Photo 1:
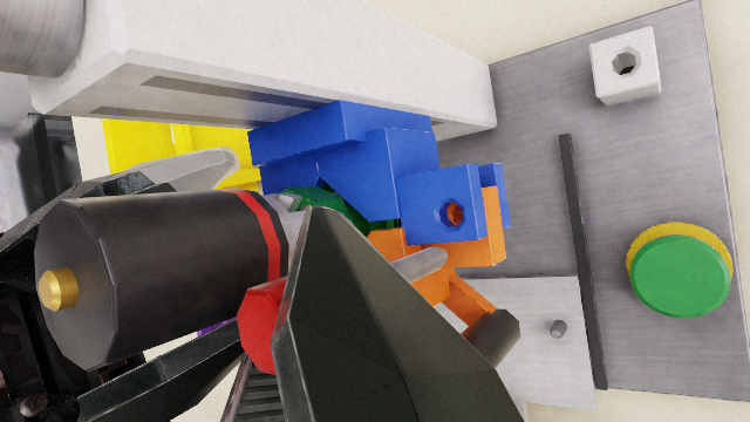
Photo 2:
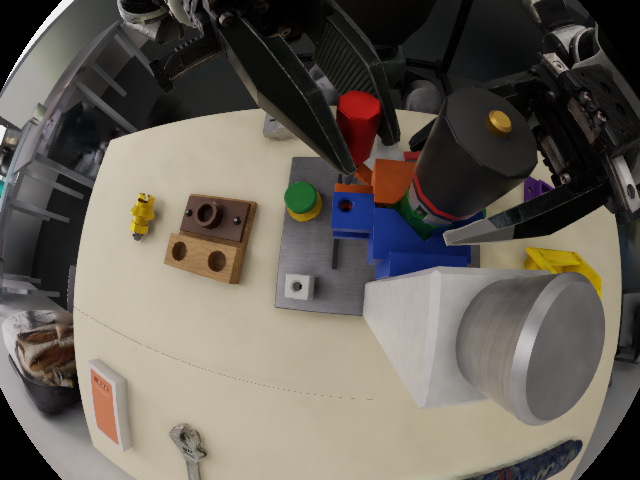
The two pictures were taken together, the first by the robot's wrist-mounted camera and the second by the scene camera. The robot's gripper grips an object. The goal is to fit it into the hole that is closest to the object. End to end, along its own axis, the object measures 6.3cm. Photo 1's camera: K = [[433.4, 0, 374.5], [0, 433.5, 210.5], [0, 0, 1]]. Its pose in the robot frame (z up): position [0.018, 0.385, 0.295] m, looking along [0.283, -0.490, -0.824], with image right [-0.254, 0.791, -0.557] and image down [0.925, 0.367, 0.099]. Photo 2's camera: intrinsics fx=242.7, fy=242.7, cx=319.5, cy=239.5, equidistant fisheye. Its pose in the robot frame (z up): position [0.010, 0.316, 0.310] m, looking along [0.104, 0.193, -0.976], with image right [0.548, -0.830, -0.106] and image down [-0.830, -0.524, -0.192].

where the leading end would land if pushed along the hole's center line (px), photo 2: (347,188)
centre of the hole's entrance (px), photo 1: (449,215)
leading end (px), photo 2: (347,183)
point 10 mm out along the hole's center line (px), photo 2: (346,198)
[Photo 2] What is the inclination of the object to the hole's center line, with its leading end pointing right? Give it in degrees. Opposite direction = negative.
-4
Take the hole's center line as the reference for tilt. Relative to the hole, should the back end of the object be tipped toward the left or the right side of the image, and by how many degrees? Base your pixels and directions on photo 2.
Toward the left side, 4 degrees
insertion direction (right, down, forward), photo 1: [0.56, -0.10, 0.82]
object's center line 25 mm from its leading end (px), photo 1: (392,276)
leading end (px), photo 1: (443,254)
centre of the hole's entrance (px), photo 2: (346,204)
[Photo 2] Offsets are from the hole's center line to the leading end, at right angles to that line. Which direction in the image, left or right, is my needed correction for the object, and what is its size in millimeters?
Left, 0.6 mm
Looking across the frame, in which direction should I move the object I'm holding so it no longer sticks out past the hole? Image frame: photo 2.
To the left.
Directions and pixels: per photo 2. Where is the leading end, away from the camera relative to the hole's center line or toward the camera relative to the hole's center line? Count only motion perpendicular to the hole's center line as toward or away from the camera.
away
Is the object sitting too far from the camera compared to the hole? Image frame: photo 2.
Yes
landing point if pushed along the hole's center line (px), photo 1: (454,249)
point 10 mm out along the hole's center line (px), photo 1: (434,219)
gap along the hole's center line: 7.5 mm
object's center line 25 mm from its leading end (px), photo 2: (350,160)
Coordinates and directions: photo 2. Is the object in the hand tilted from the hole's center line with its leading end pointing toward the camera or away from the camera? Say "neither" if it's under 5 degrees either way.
neither
